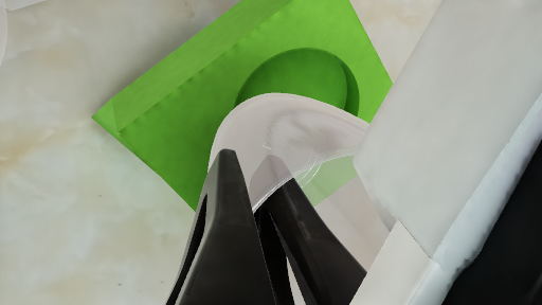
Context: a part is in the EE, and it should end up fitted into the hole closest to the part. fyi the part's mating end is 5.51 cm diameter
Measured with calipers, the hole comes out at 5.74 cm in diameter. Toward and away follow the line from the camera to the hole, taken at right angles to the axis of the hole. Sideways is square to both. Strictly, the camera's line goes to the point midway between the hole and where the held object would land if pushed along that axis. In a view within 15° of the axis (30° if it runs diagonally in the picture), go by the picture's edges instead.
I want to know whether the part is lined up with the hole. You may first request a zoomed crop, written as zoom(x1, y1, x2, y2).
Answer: zoom(130, 0, 420, 290)
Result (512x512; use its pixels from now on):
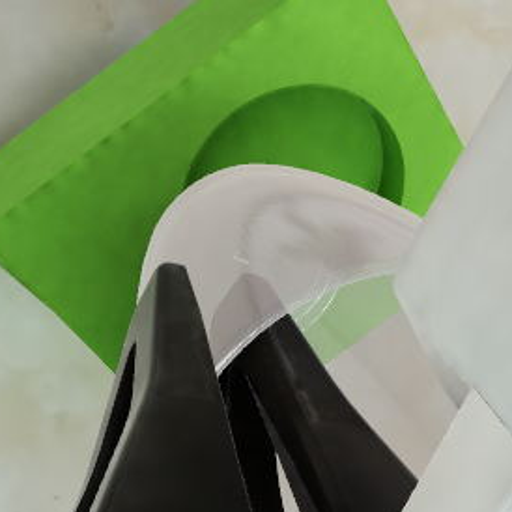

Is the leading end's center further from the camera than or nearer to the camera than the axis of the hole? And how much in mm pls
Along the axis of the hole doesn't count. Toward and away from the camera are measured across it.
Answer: further, 1 mm

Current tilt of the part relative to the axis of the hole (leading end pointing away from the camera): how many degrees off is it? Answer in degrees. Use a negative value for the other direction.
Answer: 3

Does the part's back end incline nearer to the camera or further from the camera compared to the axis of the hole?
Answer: nearer

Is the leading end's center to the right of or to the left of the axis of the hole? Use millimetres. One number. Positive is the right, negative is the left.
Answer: -18

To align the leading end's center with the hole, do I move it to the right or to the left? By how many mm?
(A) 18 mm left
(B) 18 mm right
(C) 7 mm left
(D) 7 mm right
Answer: B

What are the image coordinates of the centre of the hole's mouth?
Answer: (296, 200)

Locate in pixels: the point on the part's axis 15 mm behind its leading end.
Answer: (263, 286)

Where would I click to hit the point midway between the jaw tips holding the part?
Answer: (197, 298)

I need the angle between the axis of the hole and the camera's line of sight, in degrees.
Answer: 32°

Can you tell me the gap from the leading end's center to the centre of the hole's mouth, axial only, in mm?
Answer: 5 mm

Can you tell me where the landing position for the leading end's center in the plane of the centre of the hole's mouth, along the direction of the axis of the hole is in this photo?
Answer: (238, 248)

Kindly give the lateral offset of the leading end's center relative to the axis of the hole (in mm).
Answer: 18 mm
